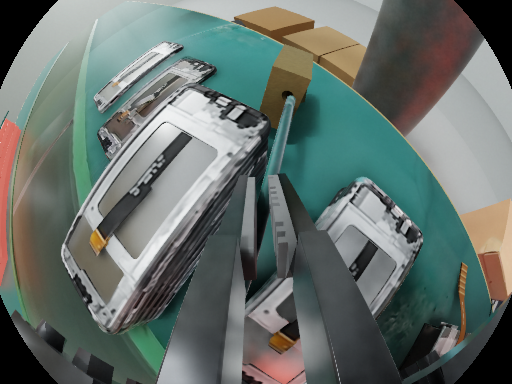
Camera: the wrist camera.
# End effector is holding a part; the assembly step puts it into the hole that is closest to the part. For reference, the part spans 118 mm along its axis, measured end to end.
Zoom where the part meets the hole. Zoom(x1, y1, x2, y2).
zoom(240, 50, 340, 150)
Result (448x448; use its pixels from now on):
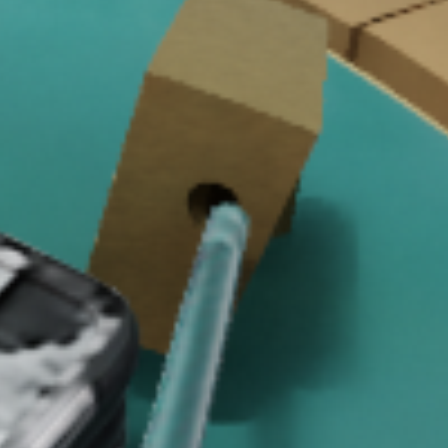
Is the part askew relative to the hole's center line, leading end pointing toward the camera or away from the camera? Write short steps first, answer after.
If it were straight, the part would be seen about 32° from end-on
It's seen about 38° from end-on
Its rear end leans 38 - 32 = 6° away from the camera, so its leading end points toward the camera
Final answer: Toward
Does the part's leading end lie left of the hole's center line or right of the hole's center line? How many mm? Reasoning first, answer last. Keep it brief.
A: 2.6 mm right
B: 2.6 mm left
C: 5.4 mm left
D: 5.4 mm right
Leading end at [230, 219], hole at [214, 208]
Gap along the axis ≈ 4.3 mm
Pushed straight in, it lands at [234, 204]
Its miss has a component of 18.8 px right
Scale that way ≈ 7.13 px/mm
Offset = 18.8 / 7.13 = 2.6 mm
Final answer: A
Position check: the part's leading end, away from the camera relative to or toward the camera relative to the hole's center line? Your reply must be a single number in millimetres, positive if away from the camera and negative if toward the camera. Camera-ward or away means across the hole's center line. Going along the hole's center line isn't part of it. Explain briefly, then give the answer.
Leading end at [230, 219], hole at [214, 208]
Gap along the axis ≈ 4.3 mm
Pushed straight in, it lands at [234, 204]
Its miss has a component of 9.6 px toward the camera
Scale that way ≈ 5.82 px/mm
Offset = 9.6 / 5.82 = 1.6 mm
Final answer: -1.6
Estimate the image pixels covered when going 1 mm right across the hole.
7.1
